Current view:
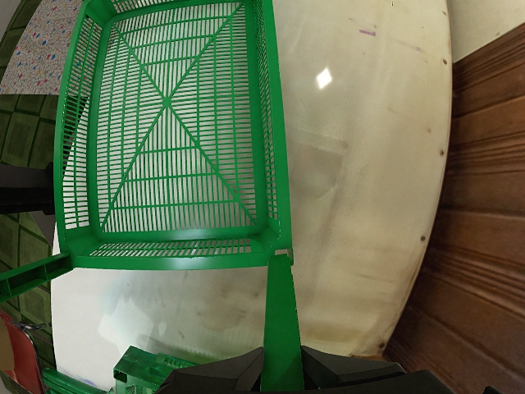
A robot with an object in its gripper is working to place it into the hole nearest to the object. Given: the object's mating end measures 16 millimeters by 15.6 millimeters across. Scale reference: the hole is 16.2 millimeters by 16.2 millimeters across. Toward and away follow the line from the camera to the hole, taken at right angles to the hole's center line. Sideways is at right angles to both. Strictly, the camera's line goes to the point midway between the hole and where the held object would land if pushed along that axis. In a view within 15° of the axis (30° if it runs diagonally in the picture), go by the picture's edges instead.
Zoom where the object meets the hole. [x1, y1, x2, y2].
[210, 210, 310, 310]
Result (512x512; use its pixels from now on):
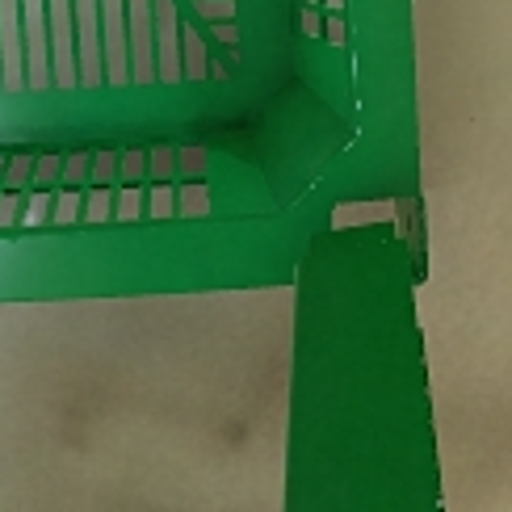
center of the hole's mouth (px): (377, 242)
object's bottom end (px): (357, 265)
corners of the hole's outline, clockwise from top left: (331, 204), (418, 197), (421, 279), (336, 288)
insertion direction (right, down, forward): [-0.06, -0.02, 1.00]
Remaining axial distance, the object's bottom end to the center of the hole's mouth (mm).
Unclear from this far: about 1 to 26 mm. A closer look would settle it.
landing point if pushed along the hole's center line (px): (348, 246)
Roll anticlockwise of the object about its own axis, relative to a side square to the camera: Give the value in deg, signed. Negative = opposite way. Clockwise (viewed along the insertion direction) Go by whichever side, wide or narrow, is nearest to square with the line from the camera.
+7
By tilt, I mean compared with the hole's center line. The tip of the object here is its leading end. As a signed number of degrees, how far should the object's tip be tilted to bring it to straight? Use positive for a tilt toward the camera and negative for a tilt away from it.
-8°
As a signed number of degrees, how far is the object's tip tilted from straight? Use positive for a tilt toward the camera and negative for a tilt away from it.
+8°
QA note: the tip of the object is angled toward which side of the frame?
Right
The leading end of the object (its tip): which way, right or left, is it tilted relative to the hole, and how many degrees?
Right, 11°
